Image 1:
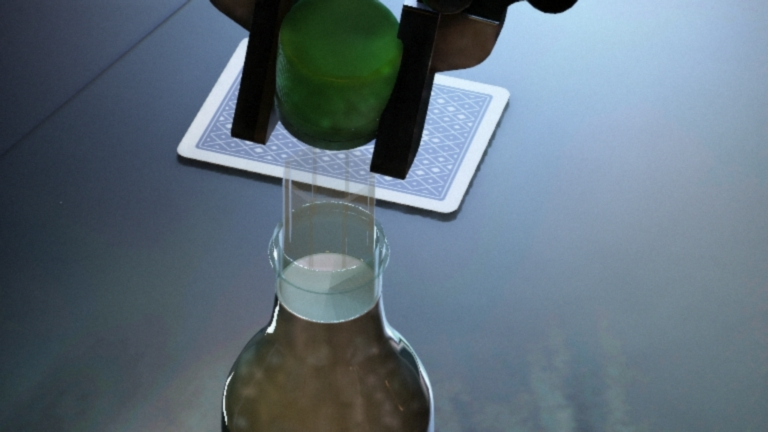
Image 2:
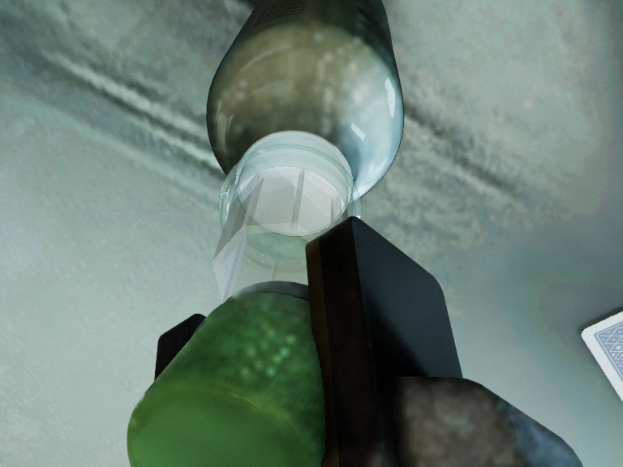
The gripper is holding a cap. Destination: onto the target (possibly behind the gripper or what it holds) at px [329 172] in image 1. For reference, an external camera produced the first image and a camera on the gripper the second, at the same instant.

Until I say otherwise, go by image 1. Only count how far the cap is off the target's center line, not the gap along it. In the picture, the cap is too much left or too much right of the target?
Too much right

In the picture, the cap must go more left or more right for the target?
More left

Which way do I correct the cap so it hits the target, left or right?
left

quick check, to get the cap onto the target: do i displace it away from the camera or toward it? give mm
toward the camera, 4.8 mm

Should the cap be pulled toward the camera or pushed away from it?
pulled

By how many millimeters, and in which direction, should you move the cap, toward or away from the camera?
4.8 mm toward the camera

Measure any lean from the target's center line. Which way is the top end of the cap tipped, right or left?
It's tipped right.

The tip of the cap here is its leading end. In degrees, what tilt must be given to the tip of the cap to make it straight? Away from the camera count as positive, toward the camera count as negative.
-15°
